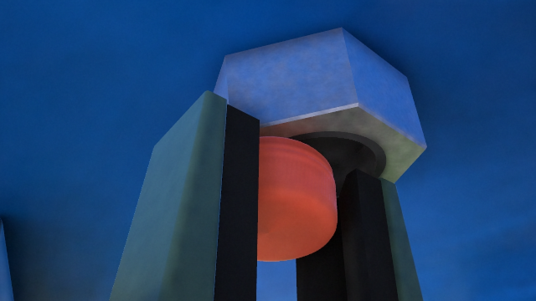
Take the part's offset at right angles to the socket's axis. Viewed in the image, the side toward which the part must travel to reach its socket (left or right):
Right
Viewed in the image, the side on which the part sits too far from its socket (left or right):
Left
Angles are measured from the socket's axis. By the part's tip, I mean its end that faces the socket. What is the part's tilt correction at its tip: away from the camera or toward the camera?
The tip needs 8° toward the camera.
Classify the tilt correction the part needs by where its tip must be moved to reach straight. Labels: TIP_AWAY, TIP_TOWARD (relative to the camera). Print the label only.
TIP_TOWARD
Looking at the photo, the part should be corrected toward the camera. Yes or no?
No
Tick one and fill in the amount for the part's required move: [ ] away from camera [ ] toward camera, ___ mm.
Away from camera, 8 mm
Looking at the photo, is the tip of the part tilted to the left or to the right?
To the right.
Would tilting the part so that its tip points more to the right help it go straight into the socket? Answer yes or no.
no
